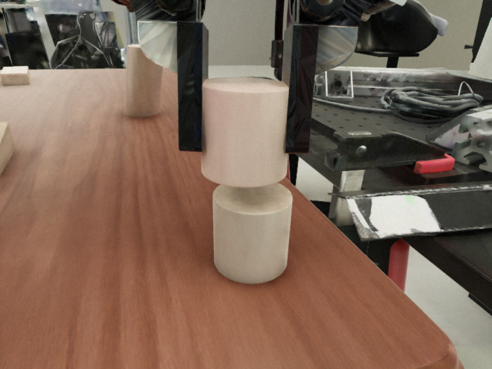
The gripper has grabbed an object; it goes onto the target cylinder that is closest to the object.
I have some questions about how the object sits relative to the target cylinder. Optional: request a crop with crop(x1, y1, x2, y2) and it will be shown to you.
crop(100, 30, 340, 270)
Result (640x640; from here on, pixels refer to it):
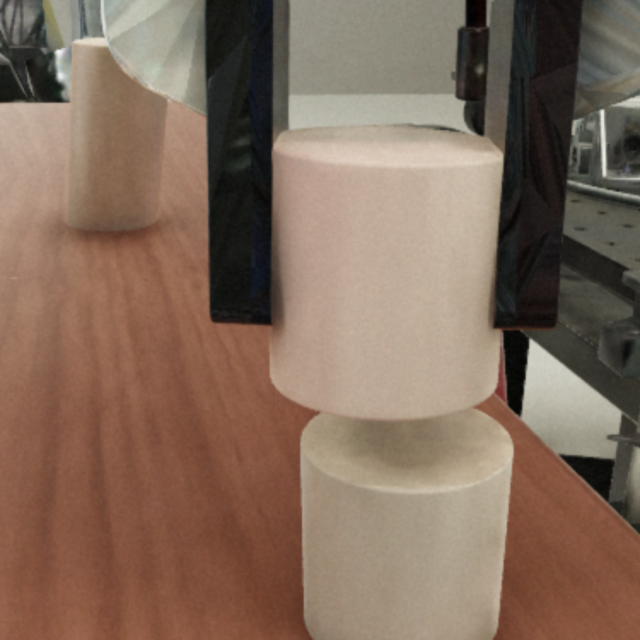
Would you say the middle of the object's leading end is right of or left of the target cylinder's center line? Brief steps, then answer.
Bottom at [384, 376], target cylinder at [406, 436]
Gap along the axis ≈ 10.0 mm
Pushed straight on, it lands at [382, 446]
Its miss has a component of 24.5 px left
Scale that way ≈ 7.46 px/mm
Offset = 24.5 / 7.46 = 3.3 mm
=> Left
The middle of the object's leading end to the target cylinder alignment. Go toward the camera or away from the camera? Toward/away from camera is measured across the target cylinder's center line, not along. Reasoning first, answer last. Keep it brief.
Bottom at [384, 376], target cylinder at [406, 436]
Gap along the axis ≈ 10.0 mm
Pushed straight on, it lands at [382, 446]
Its miss has a component of 10.4 px toward the camera
Scale that way ≈ 3.41 px/mm
Offset = 10.4 / 3.41 = 3.0 mm
=> Away
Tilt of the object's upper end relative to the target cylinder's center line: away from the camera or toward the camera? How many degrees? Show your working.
If it were straight, the object would be seen about 67° from end-on
It's seen about 69° from end-on
Its upper end leans 69 - 67 = 2° away from the camera, so its bottom points toward the camera
=> 2 deg away
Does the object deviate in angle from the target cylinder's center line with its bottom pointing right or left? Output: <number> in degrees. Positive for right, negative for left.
0
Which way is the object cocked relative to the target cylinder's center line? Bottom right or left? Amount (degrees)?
0 deg
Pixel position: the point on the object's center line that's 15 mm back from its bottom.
[388, 262]
